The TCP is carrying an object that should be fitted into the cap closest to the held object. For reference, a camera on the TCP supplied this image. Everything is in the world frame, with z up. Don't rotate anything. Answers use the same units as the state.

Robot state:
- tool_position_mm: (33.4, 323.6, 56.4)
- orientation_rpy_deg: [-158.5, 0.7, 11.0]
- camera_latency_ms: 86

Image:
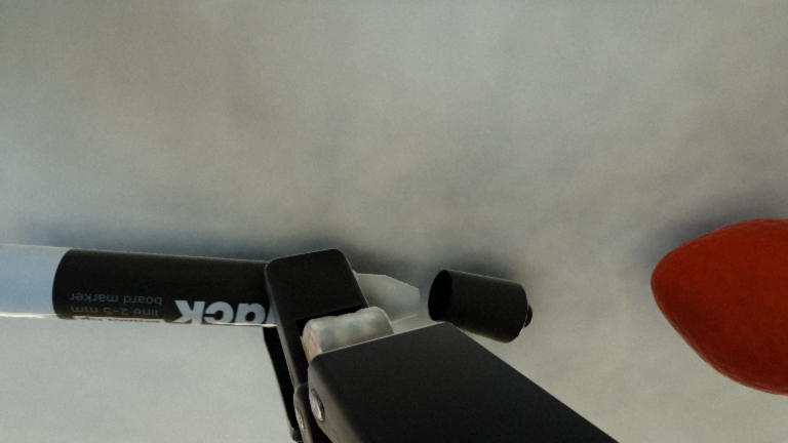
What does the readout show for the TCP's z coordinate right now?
56.4 mm
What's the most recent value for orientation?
[-158.5, 0.7, 11.0]
